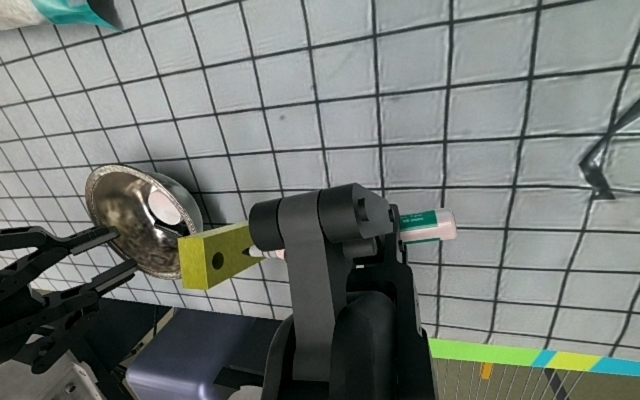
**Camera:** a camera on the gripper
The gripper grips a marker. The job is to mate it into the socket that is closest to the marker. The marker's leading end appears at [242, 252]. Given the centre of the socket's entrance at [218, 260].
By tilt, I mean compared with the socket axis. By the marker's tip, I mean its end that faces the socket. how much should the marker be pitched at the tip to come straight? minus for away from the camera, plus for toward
+2°

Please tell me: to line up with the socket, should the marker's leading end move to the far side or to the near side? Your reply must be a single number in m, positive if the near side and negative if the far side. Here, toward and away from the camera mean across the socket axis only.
-0.0062

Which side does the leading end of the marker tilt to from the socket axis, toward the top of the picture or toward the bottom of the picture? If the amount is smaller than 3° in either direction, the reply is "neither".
Down

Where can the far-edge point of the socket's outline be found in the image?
[223, 260]

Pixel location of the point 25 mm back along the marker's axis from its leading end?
[274, 248]

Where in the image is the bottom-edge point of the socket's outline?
[217, 269]

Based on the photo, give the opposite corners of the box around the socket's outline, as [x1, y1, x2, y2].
[212, 252, 223, 269]

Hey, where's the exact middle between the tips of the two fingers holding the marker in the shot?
[382, 234]

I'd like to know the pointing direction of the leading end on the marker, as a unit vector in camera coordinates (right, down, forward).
[-0.93, 0.18, 0.33]

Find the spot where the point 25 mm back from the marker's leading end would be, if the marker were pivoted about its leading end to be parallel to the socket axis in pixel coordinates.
[274, 253]

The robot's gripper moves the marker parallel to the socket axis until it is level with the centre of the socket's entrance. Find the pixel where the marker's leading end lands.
[213, 252]
